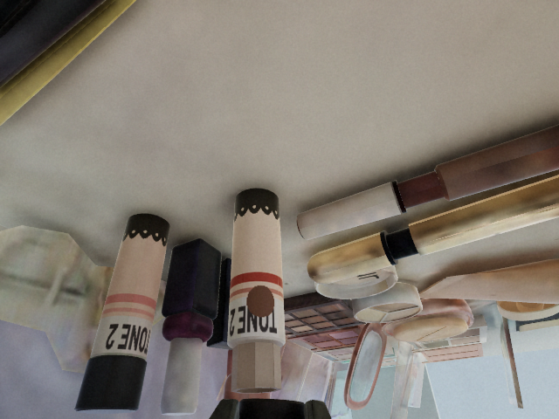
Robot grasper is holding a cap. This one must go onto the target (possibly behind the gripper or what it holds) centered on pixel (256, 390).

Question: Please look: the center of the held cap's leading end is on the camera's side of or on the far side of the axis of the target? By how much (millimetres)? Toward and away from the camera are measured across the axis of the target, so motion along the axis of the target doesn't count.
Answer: Can't tell exactly from this view: probably between 10.0 mm to the camera's side and 1.0 mm to the far side. A closer look or another angle would help.

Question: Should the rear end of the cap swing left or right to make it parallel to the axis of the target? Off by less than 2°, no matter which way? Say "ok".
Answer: Right

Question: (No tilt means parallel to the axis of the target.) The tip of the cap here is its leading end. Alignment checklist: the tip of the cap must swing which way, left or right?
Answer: left
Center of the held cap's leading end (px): (272,401)
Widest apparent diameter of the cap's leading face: 67 px
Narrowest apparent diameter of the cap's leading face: 5 px
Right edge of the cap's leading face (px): (306,403)
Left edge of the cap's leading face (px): (239,399)
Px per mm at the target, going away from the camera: 0.4
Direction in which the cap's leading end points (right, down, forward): [0.04, -0.83, 0.56]
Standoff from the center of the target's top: 3.2 mm
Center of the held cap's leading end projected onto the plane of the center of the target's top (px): (272,389)
